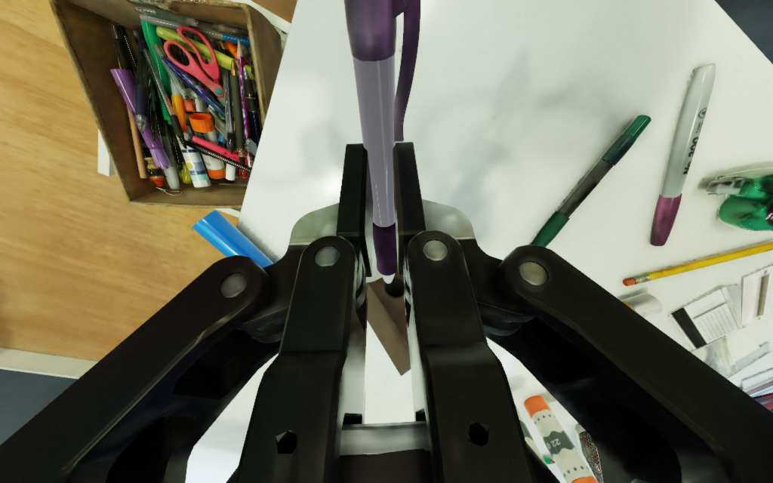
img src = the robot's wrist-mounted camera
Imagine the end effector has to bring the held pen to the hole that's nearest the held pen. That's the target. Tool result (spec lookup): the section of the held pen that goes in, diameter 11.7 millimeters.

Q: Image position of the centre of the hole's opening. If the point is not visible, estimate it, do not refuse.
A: (395, 287)
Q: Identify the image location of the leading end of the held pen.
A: (388, 280)
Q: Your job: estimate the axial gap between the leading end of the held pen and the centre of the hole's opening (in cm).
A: 0.3 cm
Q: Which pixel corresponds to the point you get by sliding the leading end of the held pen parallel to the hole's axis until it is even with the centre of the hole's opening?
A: (387, 283)
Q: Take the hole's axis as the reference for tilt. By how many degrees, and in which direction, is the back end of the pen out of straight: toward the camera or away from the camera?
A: 3.6°, toward the camera
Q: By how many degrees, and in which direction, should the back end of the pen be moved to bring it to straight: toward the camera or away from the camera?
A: 3.6°, away from the camera
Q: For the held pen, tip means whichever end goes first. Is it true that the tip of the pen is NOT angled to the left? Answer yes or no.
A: yes
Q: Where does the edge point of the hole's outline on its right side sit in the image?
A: (405, 290)
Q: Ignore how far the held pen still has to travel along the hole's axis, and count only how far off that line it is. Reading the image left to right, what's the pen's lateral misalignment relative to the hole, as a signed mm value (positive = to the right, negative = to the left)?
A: -5 mm
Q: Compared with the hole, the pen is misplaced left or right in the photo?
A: Left
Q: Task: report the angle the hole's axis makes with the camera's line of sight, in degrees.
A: 30.1°
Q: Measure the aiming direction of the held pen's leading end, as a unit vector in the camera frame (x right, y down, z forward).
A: [0.04, 0.62, 0.79]
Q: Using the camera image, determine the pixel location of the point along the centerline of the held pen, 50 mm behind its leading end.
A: (384, 223)
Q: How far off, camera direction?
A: 2 mm too far from the camera.
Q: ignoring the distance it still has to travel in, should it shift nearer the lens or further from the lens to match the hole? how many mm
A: nearer the lens, 2 mm
